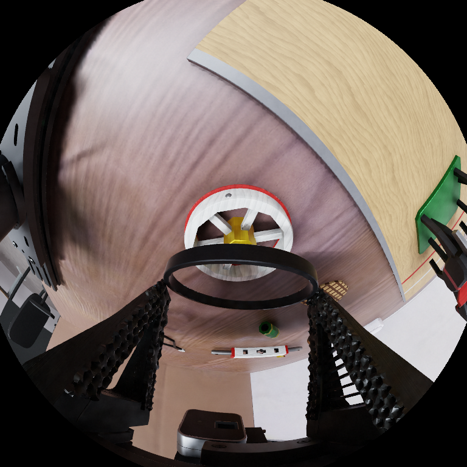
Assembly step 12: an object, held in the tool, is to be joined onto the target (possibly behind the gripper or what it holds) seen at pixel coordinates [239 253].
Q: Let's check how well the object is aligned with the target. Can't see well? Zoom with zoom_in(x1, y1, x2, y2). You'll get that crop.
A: zoom_in(120, 140, 360, 380)
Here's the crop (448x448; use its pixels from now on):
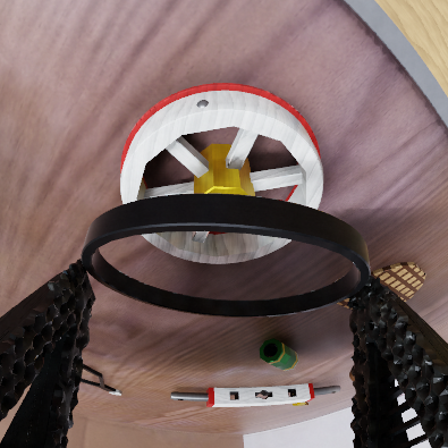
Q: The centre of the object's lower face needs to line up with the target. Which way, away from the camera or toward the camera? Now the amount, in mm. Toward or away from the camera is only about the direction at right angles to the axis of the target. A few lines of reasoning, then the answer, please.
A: Leading end at [225, 268], target at [223, 212]
Gap along the axis ≈ 20.9 mm
Pushed straight on, it lands at [221, 212]
Its miss has a component of 0.5 px away from the camera
Scale that way ≈ 2.34 px/mm
Offset = 0.5 / 2.34 = 0.2 mm
Answer: Toward, 0.2 mm
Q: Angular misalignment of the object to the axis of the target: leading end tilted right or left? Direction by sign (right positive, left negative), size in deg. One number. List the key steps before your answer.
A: Leading end at [225, 268]
10 mm back along its center line: [222, 305]
If it were straight, that would be at [227, 301]
The difference has a component of 5.1 px left
At about 4.11 px/mm, that's 5.1 / 4.11 = 1.2 mm
Its rear end leans asin(1.2 / 10) = 7° that way, so its leading end points right
Answer: 7
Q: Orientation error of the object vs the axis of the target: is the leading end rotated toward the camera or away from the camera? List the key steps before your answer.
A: If it were straight, the object would be seen about 54° from end-on
It's seen about 70° from end-on
Its rear end leans 70 - 54 = 16° away from the camera, so its leading end points toward the camera
Answer: Toward
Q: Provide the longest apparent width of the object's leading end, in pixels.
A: 280 px
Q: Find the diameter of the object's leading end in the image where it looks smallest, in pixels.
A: 108 px
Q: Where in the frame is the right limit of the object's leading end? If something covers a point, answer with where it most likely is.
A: [358, 269]
